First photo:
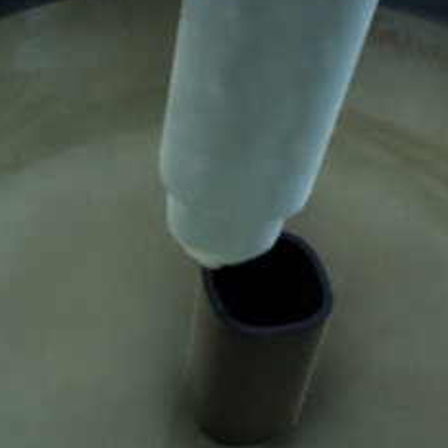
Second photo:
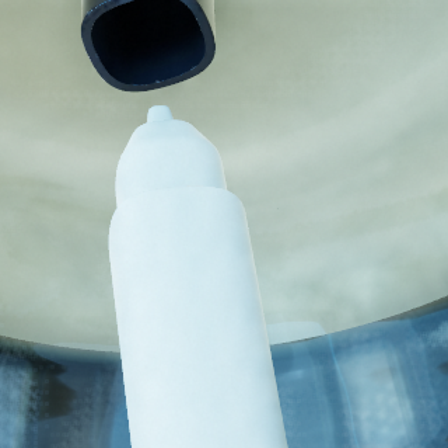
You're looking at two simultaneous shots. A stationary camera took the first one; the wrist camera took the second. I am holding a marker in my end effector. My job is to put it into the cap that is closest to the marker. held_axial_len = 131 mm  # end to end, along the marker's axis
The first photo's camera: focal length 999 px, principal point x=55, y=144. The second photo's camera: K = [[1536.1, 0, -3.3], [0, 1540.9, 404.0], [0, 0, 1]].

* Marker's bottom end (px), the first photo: x=211, y=261
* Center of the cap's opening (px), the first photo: x=266, y=280
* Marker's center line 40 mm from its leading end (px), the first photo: x=256, y=75
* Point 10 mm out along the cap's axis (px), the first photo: x=275, y=239
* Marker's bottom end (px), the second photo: x=158, y=110
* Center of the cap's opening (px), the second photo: x=148, y=41
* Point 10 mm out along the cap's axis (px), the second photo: x=149, y=90
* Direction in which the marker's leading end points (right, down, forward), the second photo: [-0.03, -0.78, 0.62]
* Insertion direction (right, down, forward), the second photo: [0.05, -0.81, 0.59]
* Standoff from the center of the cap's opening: 5.3 mm
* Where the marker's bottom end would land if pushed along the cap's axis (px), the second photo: x=157, y=85
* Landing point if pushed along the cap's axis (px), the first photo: x=208, y=282
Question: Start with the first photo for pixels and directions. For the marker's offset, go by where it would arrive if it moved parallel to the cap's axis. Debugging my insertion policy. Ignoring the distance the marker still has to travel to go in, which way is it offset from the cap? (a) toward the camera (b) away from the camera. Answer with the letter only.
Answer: a
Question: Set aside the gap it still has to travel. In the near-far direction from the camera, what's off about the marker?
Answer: It's too near the camera.
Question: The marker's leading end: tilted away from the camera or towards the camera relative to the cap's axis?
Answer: Away
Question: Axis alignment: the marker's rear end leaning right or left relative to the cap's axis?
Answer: Right
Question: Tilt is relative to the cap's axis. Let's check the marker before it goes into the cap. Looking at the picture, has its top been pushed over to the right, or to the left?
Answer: Right
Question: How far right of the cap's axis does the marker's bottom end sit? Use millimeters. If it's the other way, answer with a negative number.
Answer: -8.0
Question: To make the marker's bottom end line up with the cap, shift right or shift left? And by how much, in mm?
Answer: Right, 8.0 mm
